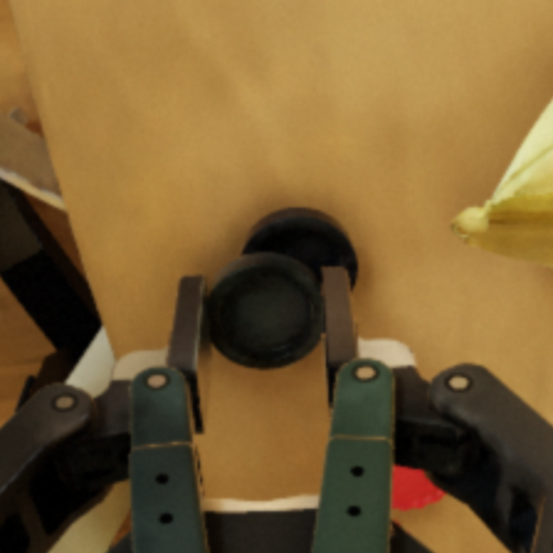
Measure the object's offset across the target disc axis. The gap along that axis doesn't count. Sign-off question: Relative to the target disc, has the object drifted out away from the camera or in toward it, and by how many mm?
Out away from the camera, 7.6 mm

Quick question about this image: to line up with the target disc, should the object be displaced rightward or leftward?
It should be displaced rightward.

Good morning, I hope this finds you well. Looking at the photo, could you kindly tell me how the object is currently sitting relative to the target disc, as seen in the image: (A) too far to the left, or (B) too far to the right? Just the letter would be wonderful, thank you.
A

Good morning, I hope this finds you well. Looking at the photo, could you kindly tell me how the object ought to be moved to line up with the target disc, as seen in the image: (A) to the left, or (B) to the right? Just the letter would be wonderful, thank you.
B
